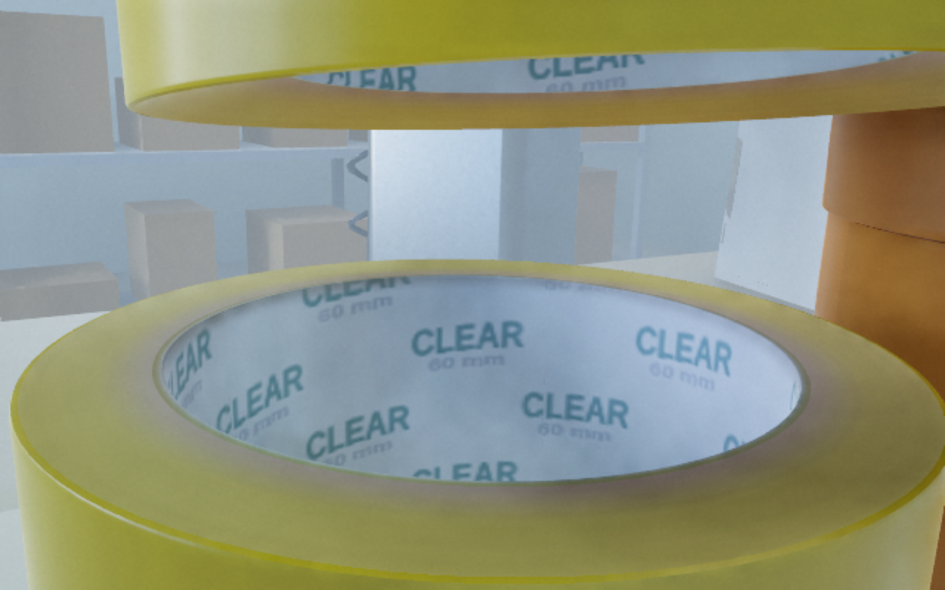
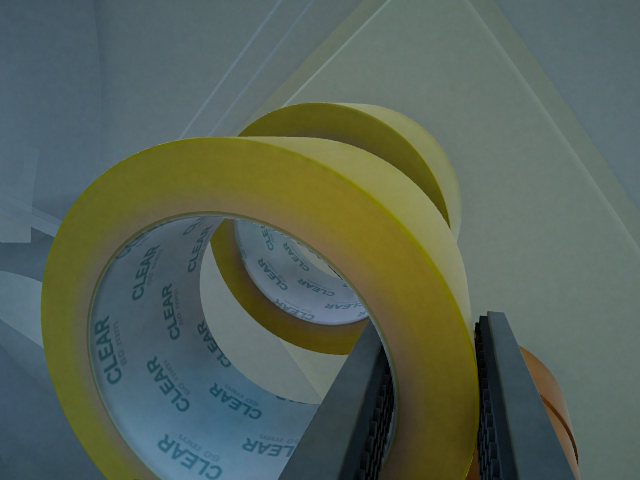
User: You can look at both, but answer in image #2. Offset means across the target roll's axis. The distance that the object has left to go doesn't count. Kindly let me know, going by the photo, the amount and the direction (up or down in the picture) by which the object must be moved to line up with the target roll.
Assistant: Up, 13.0 mm
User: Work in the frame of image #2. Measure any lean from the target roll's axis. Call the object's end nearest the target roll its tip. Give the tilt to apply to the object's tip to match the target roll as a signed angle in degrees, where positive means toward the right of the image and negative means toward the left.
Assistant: +5°
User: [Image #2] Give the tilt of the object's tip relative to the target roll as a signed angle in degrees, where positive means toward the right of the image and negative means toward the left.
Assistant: -5°
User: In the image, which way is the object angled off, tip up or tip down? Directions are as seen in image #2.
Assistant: Tip down
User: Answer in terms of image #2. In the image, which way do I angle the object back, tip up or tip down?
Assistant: Tip up
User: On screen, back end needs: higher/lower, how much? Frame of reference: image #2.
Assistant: Lower, 4°
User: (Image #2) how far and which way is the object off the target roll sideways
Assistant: 8.5 mm right
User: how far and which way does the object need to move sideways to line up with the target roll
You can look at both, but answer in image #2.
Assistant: 8.5 mm left
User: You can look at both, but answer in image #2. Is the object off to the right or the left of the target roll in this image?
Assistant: The right
